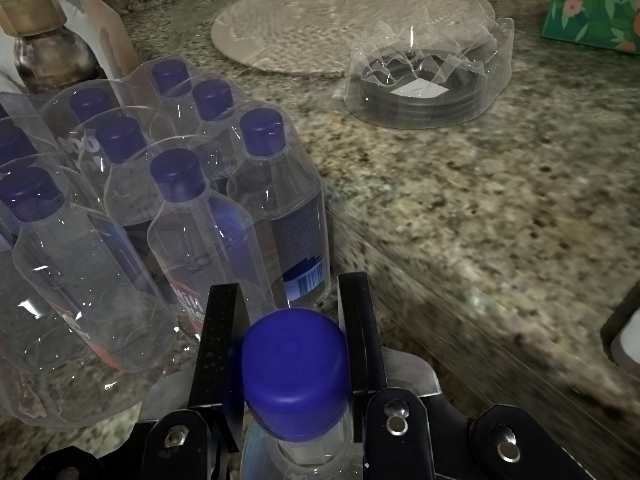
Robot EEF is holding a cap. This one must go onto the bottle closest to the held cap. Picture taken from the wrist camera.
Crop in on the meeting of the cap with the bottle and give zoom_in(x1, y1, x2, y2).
zoom_in(180, 270, 380, 470)
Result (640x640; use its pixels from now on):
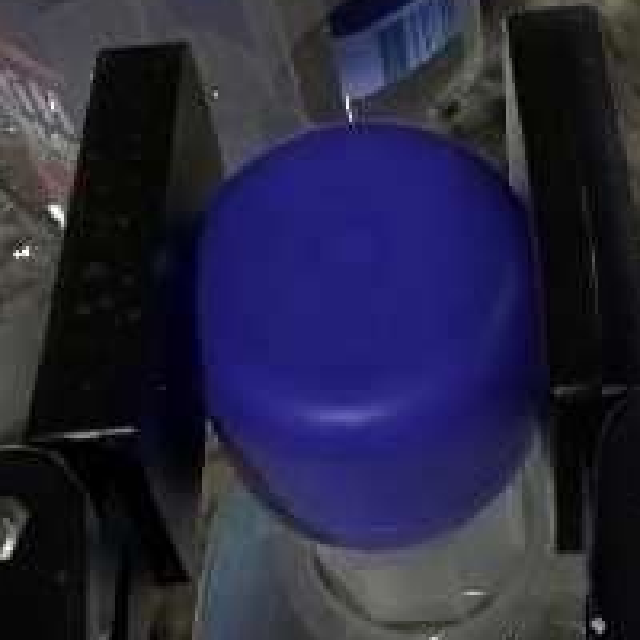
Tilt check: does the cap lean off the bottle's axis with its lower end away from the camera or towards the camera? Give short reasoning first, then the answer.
If it were straight, the cap would be seen about 24° from end-on
It's seen about 28° from end-on
Its rear end leans 28 - 24 = 4° away from the camera, so its lower end points towards the camera
=> Towards
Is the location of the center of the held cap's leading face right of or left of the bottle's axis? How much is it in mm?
Left, 0.5 mm
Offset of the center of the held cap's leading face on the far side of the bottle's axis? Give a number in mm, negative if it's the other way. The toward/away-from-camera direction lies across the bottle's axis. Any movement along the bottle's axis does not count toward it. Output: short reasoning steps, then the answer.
Lower end at [381, 378], bottle at [403, 446]
Gap along the axis ≈ 19.7 mm
Pushed straight on, it lands at [403, 462]
Its miss has a component of 15.5 px towards the camera
Scale that way ≈ 10.07 px/mm
Offset = 15.5 / 10.07 = 1.5 mm
=> -1.5
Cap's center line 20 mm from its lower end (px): [353, 255]
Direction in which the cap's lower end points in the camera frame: [0.08, 0.73, 0.68]
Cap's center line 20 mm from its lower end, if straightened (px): [353, 268]
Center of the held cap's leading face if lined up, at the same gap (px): [382, 361]
